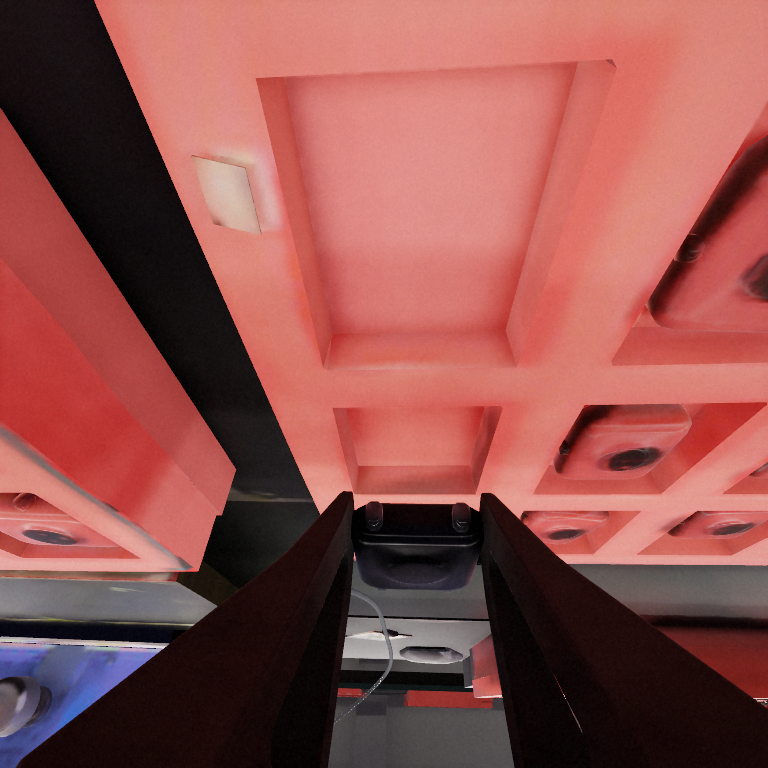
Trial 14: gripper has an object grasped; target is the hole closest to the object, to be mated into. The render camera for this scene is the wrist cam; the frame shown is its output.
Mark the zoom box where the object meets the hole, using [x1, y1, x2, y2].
[280, 270, 640, 630]
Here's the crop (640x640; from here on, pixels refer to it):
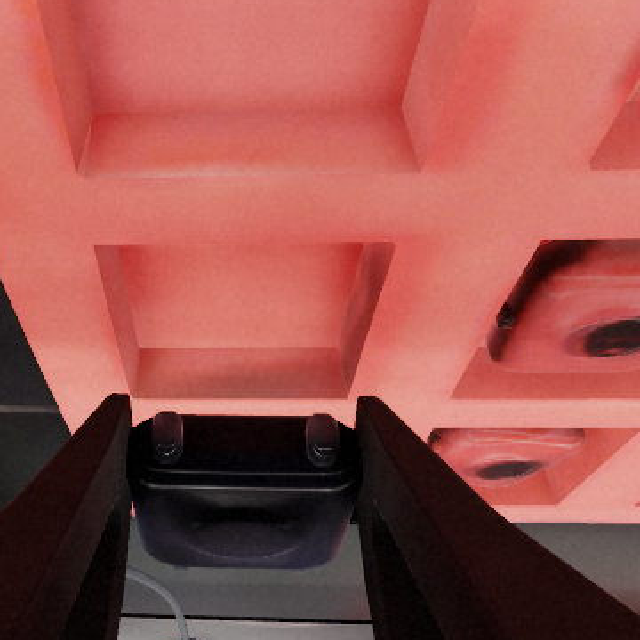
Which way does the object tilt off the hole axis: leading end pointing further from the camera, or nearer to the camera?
Further
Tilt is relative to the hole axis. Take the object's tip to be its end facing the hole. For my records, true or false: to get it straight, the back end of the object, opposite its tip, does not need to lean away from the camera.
False
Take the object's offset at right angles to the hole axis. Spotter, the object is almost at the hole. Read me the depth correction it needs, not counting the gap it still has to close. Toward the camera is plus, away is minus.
-3.8 mm
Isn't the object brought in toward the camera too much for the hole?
Yes
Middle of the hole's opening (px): [240, 333]
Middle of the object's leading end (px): [241, 473]
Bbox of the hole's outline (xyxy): [90, 239, 398, 399]
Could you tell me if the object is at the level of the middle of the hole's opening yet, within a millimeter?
No
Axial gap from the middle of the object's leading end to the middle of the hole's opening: 0.0275 m
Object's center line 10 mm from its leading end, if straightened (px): [242, 539]
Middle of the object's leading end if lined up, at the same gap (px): [244, 480]
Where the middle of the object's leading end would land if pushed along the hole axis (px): [237, 323]
